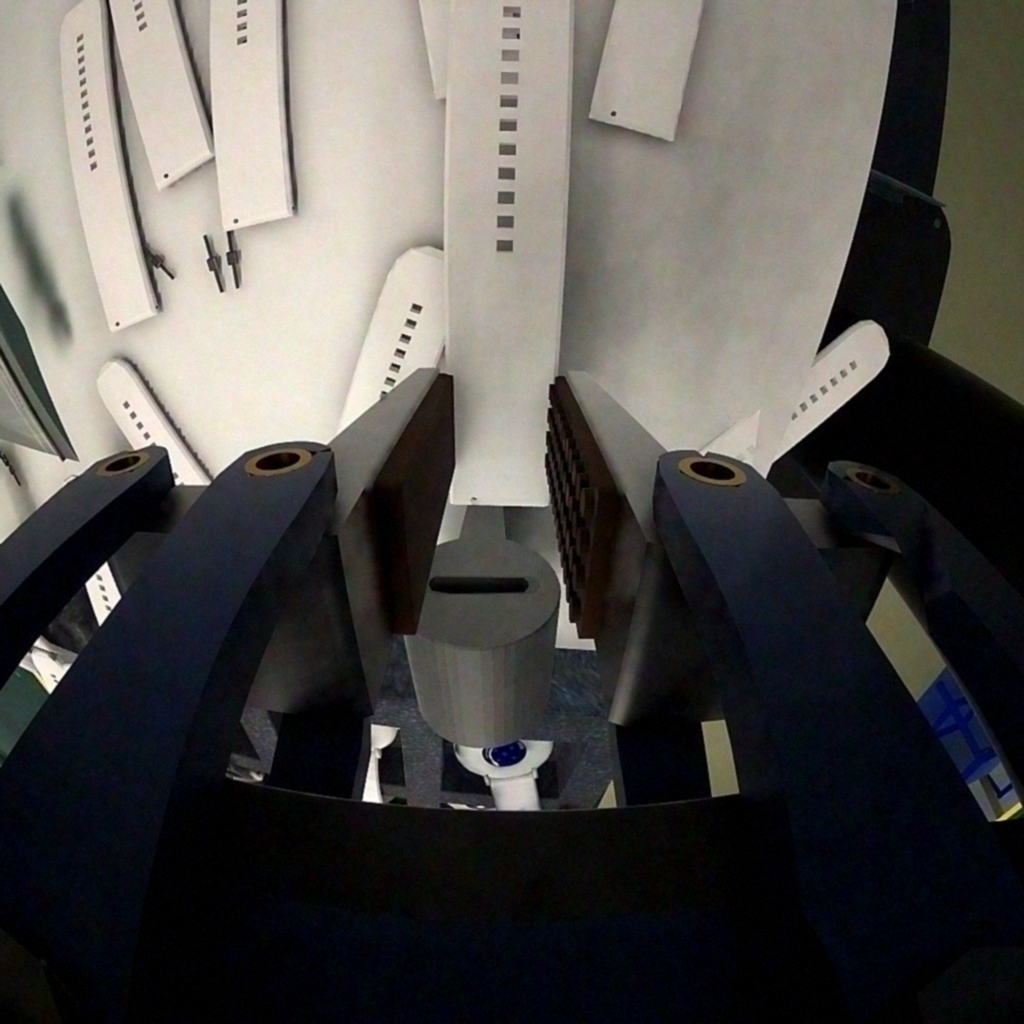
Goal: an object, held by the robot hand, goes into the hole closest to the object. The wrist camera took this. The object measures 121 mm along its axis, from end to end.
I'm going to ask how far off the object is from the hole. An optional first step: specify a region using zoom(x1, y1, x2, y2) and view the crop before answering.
zoom(200, 70, 820, 690)
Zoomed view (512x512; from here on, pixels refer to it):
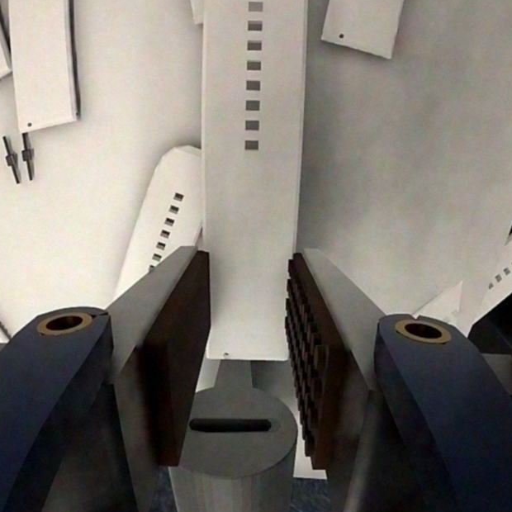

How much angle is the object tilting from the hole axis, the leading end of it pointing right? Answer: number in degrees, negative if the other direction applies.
-0.9

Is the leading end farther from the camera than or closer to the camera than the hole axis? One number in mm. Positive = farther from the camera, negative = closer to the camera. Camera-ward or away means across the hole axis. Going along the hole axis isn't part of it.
9.6

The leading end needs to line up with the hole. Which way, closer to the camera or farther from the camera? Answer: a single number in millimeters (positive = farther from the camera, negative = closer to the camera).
-9.6

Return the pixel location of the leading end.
(247, 358)

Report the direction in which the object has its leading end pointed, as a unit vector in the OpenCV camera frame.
[-0.03, 0.82, 0.57]

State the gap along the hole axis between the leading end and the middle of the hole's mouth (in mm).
15.8 mm

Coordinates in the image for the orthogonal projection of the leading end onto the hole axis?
(228, 379)

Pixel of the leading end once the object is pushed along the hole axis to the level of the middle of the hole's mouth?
(247, 403)

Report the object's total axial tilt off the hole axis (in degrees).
0.9 degrees
